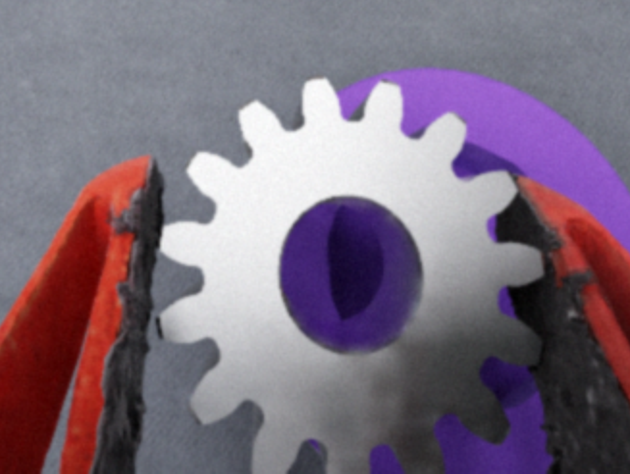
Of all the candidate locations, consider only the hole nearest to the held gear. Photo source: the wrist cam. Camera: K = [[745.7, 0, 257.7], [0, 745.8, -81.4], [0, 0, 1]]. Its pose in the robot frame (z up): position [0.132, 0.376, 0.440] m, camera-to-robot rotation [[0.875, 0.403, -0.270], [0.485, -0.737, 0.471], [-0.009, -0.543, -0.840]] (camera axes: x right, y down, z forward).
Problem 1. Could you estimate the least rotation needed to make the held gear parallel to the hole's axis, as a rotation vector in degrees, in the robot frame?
[-9, -6, 0]

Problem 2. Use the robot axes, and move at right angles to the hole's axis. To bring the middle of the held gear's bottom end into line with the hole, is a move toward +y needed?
yes

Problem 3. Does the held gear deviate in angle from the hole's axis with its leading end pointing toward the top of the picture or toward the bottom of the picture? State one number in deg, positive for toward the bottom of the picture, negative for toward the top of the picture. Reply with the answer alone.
-10.8

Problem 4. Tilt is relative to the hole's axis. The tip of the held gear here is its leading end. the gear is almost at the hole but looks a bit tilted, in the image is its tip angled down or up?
its tip is angled up.

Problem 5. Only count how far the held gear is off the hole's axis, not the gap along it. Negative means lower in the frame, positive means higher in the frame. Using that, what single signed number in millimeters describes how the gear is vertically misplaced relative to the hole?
-3 mm

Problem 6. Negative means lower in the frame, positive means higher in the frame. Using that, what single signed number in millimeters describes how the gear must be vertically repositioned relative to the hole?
+3 mm

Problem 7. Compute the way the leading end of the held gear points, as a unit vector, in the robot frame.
[-0.10, 0.16, -0.98]

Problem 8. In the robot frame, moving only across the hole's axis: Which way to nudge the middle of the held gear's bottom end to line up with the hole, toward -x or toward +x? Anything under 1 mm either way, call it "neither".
+x

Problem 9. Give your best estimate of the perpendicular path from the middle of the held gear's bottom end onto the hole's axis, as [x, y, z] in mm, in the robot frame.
[18.6, 14.0, 0.0]
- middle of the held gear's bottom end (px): (329, 260)
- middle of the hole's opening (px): (452, 264)
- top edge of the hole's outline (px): (436, 137)
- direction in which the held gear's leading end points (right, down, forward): [0.00, 0.38, 0.93]
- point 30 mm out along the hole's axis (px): (498, 230)
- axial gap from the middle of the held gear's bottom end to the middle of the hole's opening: 2.6 cm
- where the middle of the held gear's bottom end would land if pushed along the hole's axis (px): (318, 285)
